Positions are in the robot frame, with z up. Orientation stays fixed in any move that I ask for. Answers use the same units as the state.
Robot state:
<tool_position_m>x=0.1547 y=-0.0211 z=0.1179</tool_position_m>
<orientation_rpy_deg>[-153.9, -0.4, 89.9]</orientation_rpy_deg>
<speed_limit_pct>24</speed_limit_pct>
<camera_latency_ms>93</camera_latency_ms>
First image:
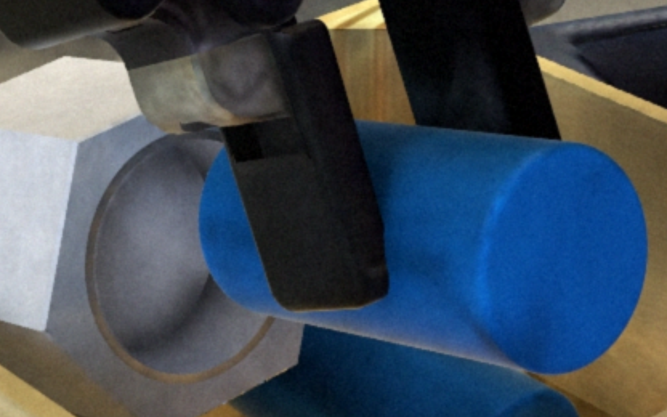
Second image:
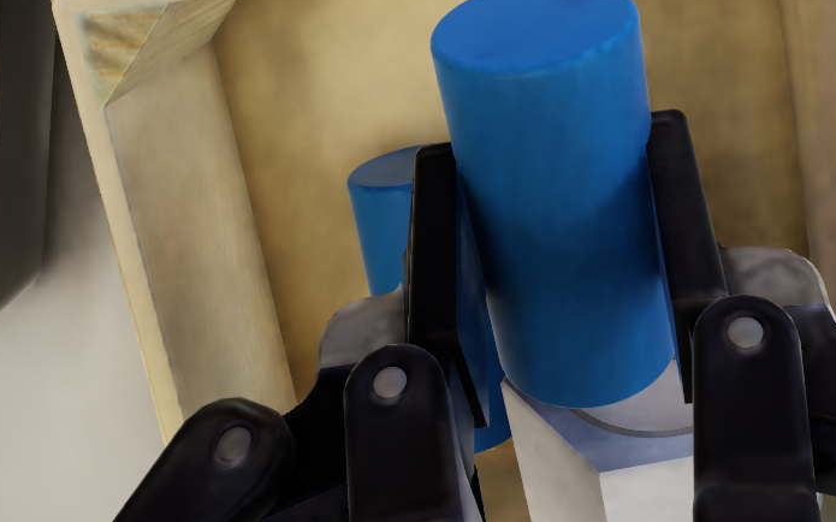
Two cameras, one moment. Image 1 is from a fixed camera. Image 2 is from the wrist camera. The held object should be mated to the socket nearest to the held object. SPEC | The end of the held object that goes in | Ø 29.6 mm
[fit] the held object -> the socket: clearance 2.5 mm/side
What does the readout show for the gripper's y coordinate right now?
-0.0211
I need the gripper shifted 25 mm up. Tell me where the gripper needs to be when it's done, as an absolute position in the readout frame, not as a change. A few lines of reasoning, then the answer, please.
Now at x=0.1547 y=-0.0211 z=0.1179
Move by x=0.0000 y=0.0000 z=0.0250
x: 0.1547 + 0.0000 = 0.1547
y: -0.0211 + 0.0000 = -0.0211
z: 0.1179 + 0.0250 = 0.1429
Answer: x=0.1547 y=-0.0211 z=0.1429
